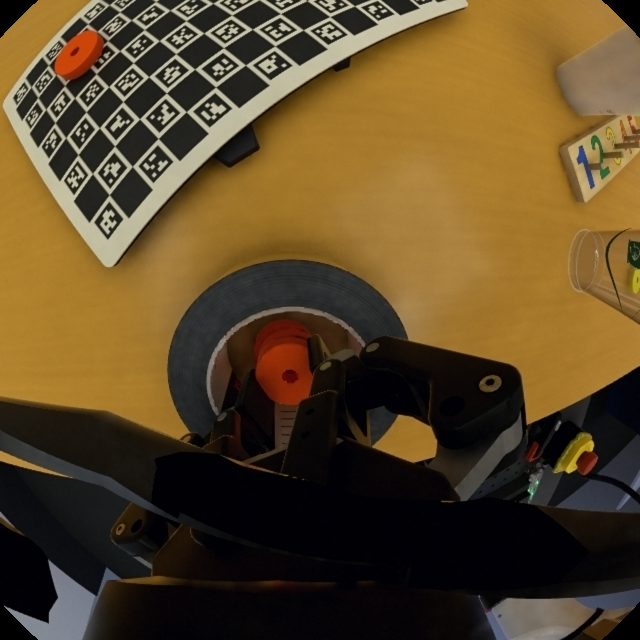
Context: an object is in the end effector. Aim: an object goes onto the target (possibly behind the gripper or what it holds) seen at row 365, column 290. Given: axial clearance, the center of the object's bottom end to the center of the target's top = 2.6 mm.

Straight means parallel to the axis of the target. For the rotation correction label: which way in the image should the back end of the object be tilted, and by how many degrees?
Right, 3.4°
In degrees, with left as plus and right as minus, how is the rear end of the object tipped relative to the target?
+3.4°
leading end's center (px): (290, 367)
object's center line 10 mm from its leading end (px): (290, 376)
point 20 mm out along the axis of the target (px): (292, 383)
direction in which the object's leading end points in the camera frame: [-0.08, -0.30, 0.95]
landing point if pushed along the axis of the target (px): (290, 365)
